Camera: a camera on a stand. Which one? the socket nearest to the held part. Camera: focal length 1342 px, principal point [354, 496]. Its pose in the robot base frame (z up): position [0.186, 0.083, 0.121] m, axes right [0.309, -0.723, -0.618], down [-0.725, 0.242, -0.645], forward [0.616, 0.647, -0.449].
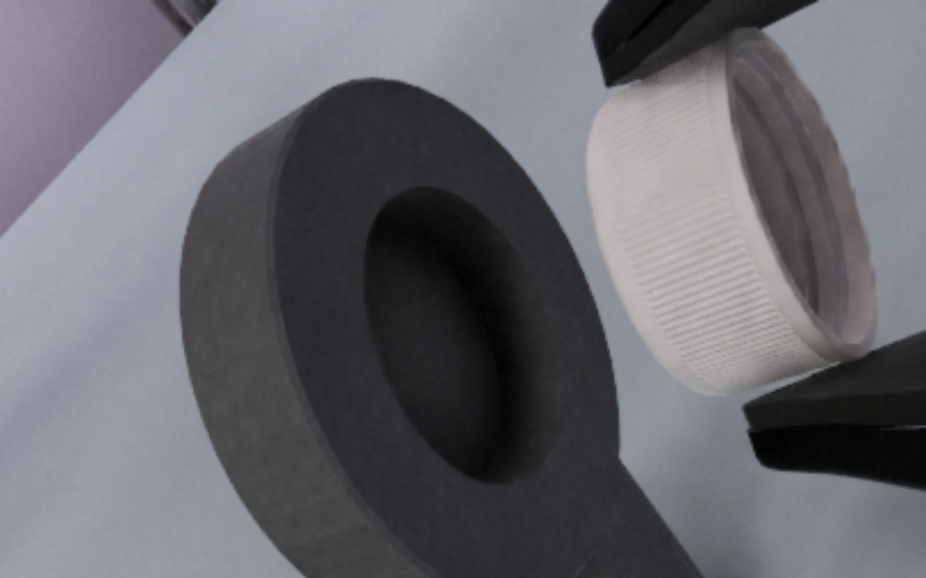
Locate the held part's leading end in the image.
[663, 250]
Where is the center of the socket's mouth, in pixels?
[469, 334]
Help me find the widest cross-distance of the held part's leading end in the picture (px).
315 px
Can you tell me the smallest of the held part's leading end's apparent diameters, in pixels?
119 px
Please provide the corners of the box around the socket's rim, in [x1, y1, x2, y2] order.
[363, 187, 561, 484]
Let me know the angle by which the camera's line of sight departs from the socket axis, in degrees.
57 degrees
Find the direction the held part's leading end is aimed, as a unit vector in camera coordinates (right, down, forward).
[-0.76, 0.25, 0.60]
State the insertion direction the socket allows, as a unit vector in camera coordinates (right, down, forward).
[-0.72, 0.24, 0.65]
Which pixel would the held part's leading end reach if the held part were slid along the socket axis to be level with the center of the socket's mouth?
[467, 331]
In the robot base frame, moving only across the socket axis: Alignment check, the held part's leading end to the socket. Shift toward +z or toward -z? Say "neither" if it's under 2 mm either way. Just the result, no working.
neither
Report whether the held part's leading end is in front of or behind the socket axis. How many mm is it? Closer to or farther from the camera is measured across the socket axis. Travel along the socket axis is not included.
In front, 0.1 mm
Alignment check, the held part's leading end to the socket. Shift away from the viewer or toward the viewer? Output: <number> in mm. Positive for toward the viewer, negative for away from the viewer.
-0.1
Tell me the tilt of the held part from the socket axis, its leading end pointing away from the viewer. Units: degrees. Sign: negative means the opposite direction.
-3
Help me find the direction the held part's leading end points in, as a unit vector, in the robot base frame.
[-0.05, 1.00, 0.04]
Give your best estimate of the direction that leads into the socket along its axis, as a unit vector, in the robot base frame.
[0.00, 1.00, 0.00]
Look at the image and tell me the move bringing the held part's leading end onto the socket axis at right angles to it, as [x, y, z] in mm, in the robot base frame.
[-0.1, 0.0, -0.4]
